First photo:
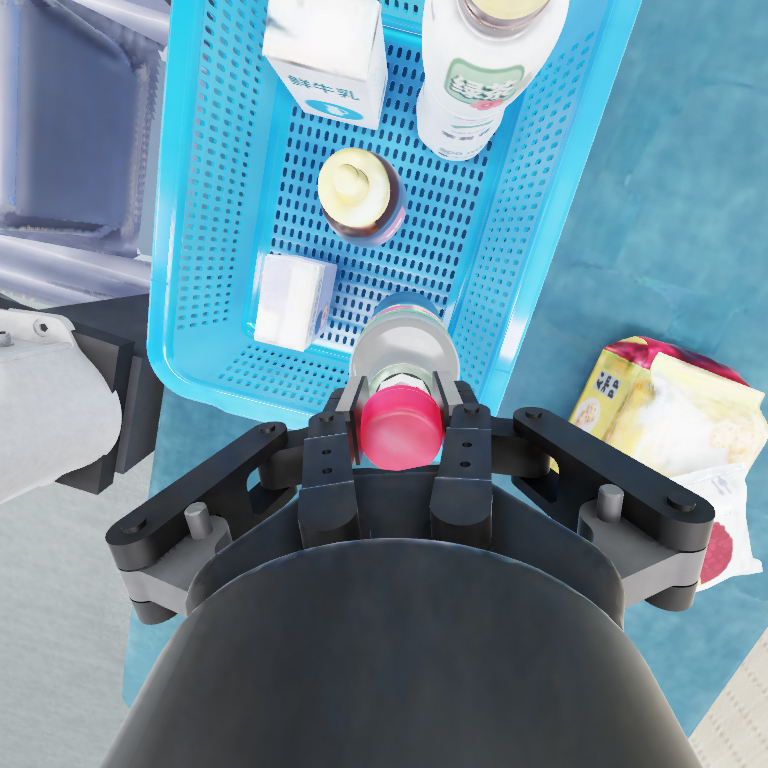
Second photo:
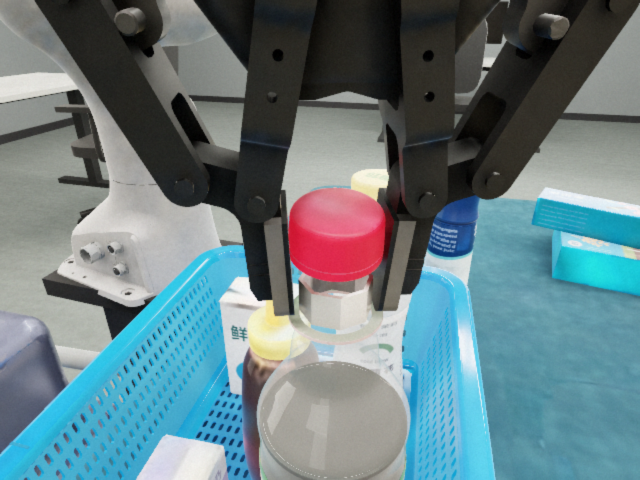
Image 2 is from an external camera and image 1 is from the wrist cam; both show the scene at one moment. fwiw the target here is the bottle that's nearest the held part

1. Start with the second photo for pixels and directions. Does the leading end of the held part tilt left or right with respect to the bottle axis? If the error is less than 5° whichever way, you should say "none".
none
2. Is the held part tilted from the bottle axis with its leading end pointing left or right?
Left
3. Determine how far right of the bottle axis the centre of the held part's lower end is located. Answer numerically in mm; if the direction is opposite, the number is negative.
-1
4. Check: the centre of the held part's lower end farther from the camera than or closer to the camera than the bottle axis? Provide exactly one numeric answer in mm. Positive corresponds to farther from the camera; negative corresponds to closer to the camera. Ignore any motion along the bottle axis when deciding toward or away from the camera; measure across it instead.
0
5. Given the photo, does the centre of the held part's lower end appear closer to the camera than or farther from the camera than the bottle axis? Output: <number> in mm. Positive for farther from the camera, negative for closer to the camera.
0
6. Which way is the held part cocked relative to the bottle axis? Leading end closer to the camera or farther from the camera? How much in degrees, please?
Farther, 10.4°
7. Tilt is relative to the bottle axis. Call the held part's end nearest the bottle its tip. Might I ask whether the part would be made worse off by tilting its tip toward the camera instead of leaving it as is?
No
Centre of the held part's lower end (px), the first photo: (401, 419)
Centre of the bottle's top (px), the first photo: (402, 411)
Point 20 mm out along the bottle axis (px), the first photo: (402, 430)
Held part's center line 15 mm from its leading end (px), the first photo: (401, 442)
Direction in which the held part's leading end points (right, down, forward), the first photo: [0.03, -0.46, 0.89]
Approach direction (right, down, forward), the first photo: [0.05, -0.29, 0.96]
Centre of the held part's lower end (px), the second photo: (335, 250)
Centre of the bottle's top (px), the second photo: (336, 277)
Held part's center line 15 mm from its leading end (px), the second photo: (337, 211)
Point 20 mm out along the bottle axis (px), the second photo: (337, 223)
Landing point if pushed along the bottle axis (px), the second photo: (334, 277)
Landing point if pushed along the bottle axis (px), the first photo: (401, 410)
